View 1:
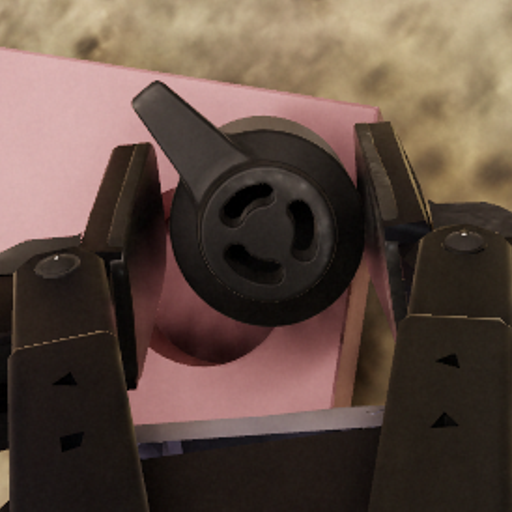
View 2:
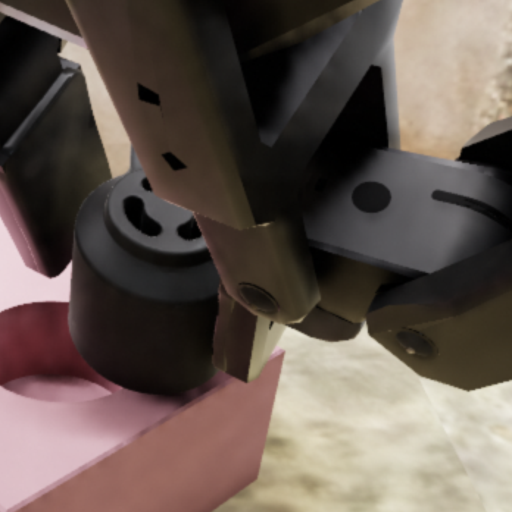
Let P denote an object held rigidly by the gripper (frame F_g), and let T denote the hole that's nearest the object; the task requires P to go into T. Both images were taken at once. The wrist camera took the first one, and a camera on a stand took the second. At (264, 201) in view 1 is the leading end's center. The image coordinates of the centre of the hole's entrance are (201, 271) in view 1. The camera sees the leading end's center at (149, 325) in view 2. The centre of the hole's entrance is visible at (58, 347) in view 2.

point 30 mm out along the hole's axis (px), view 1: (158, 261)
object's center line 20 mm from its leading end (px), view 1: (268, 219)
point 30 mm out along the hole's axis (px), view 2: (66, 204)
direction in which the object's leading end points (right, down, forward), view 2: [-0.07, 0.65, 0.76]
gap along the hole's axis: 4.7 mm
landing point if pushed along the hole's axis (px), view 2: (147, 346)
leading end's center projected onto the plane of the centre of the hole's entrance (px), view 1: (269, 204)
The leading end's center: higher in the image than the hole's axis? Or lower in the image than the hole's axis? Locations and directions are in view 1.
higher
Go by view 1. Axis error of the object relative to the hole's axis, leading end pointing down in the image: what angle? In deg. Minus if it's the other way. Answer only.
-14
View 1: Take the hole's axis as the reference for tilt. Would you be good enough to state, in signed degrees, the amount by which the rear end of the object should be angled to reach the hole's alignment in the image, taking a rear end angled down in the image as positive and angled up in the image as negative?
-14°
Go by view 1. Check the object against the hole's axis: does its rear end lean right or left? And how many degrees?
11 degrees right
